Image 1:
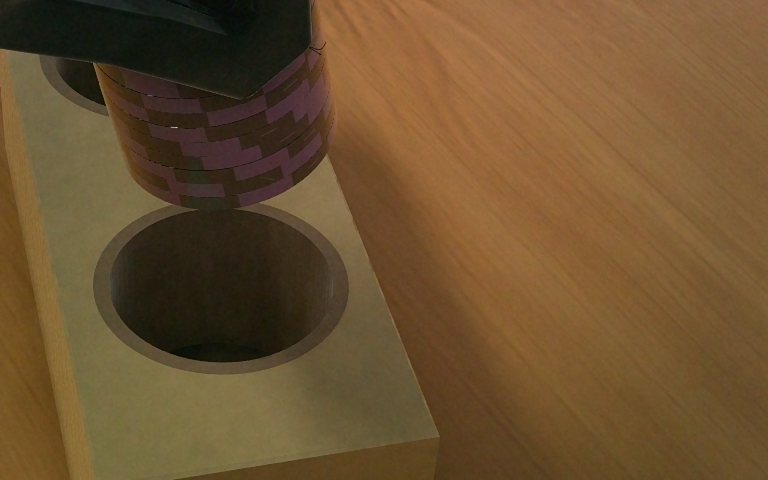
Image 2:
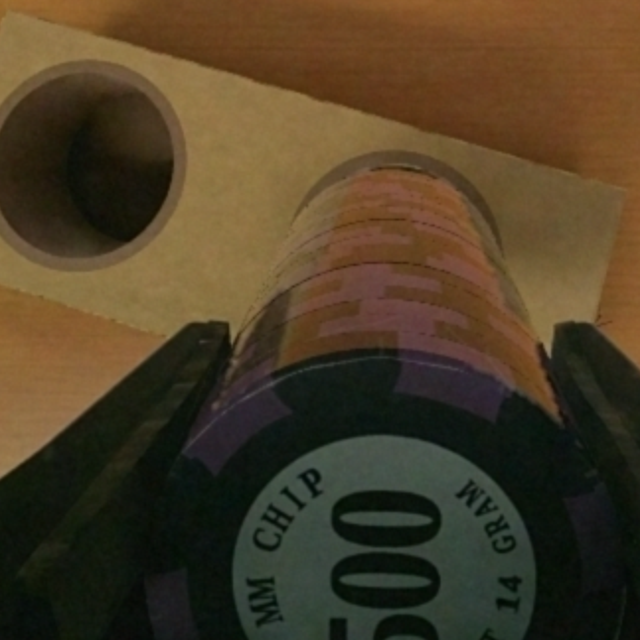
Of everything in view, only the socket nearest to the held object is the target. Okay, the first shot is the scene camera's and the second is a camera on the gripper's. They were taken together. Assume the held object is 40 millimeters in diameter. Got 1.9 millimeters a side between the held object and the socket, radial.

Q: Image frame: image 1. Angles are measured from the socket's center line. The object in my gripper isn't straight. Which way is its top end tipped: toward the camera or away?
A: Toward the camera.
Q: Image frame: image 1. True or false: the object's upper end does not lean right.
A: true
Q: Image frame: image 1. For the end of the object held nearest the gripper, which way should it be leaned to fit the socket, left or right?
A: right
